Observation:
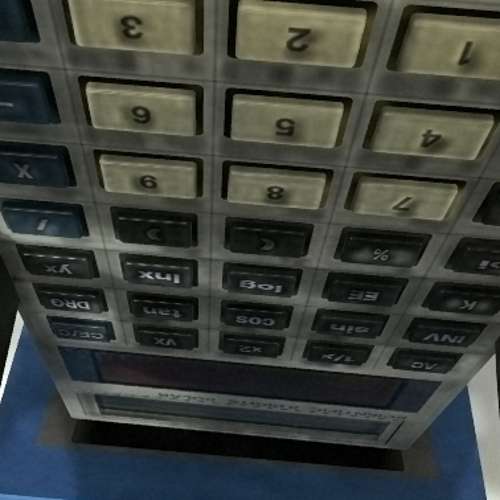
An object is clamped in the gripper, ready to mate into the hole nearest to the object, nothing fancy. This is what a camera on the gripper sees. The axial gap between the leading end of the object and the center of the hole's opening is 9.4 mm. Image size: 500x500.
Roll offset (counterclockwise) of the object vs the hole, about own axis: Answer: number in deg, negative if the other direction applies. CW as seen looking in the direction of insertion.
-1
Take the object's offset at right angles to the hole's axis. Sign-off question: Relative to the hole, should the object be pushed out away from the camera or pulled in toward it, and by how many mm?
Out away from the camera, 1 mm
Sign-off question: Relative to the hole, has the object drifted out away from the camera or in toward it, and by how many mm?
In toward the camera, 1 mm
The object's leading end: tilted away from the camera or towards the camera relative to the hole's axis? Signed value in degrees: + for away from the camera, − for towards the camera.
15
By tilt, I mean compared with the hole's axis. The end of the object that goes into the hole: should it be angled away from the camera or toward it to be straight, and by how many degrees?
Toward the camera, 15°
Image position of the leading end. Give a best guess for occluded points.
x=240, y=409
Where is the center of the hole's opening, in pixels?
x=238, y=430
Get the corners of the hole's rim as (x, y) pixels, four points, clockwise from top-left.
x=82, y=391, x=398, y=419, x=403, y=471, x=71, y=442
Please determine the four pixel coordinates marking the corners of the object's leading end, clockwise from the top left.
x=80, y=369, x=406, y=400, x=407, y=451, x=71, y=418
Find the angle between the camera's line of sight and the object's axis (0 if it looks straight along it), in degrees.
18°
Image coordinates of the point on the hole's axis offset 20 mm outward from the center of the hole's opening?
x=245, y=378
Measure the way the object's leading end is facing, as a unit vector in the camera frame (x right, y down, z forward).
[-0.01, 0.42, 0.91]
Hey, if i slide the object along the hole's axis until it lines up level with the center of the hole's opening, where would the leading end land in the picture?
x=236, y=433
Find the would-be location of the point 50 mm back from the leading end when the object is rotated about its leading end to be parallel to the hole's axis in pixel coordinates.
x=262, y=239
